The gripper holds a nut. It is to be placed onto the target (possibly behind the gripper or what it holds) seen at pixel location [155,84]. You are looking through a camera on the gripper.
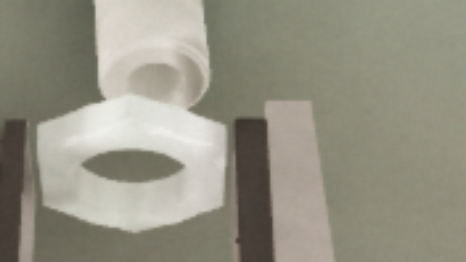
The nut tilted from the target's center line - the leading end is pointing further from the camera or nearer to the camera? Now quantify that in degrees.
nearer, 9.2°
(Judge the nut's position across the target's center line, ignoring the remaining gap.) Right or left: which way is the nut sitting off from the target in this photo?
left
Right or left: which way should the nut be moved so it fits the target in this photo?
right
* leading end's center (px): (133, 150)
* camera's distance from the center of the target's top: 15.9 cm
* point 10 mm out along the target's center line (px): (161, 158)
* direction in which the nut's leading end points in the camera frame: [-0.01, -0.84, 0.54]
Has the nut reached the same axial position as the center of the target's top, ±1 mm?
no
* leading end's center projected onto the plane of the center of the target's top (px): (128, 84)
